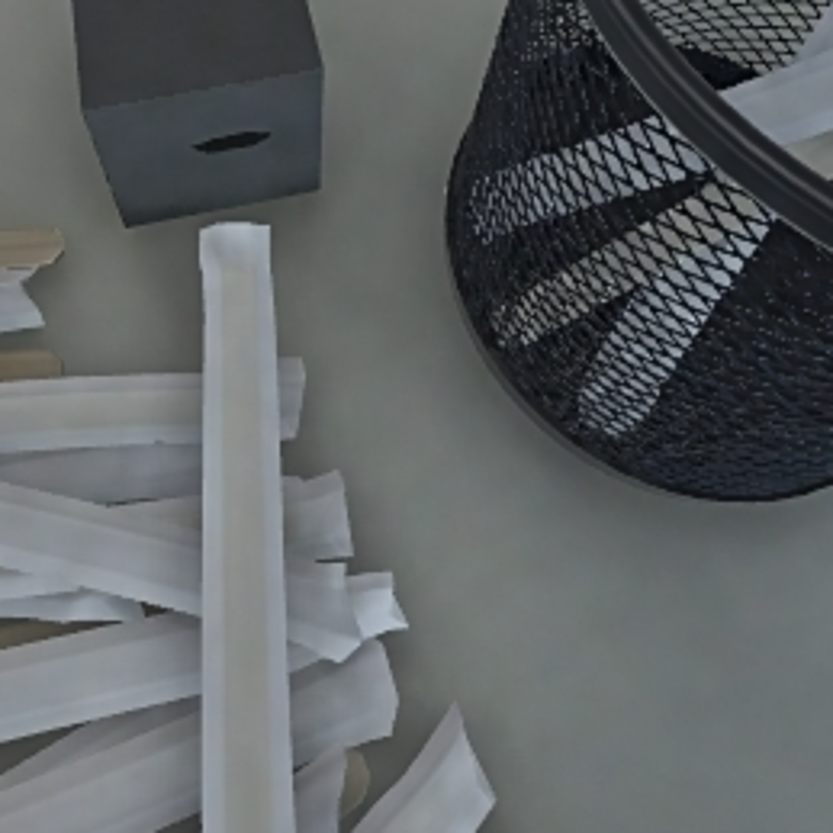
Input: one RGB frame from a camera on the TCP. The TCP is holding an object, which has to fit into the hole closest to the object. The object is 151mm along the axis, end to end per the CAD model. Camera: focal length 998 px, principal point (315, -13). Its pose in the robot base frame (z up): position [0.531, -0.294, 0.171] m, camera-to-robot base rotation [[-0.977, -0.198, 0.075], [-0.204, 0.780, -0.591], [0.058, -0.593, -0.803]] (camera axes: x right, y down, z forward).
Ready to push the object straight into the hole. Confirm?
Not yet. Swing the object's rear end 9 degrees right, pivoting on its leading end. Move the object 1.6 mm right. Then push it straight in.
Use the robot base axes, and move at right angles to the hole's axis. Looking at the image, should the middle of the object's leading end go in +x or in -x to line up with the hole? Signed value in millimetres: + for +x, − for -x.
-1.5
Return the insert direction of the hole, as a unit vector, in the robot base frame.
[0.40, -0.91, 0.00]
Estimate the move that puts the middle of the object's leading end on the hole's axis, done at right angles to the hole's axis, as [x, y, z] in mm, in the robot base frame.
[-1.5, -0.7, -0.5]
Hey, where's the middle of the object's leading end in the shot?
(235, 224)
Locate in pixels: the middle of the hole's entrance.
(231, 142)
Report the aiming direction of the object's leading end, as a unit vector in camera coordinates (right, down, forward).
[-0.06, -0.81, 0.59]
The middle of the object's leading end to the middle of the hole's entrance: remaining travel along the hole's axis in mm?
14.2 mm
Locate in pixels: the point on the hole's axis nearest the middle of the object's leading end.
(246, 223)
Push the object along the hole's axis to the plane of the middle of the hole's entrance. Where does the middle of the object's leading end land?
(221, 142)
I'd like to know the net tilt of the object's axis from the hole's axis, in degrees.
9 degrees
